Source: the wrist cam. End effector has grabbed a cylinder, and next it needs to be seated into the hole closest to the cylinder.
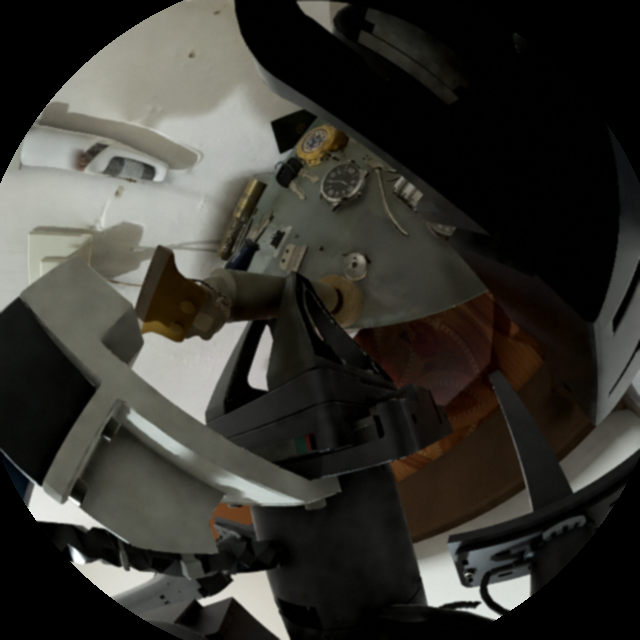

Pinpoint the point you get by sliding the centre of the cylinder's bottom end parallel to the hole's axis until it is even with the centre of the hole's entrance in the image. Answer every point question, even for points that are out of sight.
(328, 298)
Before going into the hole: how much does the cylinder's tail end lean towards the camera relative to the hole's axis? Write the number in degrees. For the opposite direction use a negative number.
8
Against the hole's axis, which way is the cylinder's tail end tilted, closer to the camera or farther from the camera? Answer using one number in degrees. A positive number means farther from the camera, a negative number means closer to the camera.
-8
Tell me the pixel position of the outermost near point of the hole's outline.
(343, 303)
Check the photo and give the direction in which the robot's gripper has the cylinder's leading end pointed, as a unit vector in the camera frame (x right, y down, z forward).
[0.45, -0.07, 0.89]
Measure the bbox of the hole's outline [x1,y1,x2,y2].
[317, 286, 343, 316]
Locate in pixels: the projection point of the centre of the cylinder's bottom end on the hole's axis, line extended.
(328, 300)
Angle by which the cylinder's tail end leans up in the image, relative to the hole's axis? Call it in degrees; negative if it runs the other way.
-4
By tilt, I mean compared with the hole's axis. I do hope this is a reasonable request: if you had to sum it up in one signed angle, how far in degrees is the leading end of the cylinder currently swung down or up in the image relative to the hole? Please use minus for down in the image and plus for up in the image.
+4°
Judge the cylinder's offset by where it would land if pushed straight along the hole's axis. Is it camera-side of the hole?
No.
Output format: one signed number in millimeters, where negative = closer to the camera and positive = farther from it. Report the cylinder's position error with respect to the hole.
1.5
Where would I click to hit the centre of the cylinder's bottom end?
(327, 298)
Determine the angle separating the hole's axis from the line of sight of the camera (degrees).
32
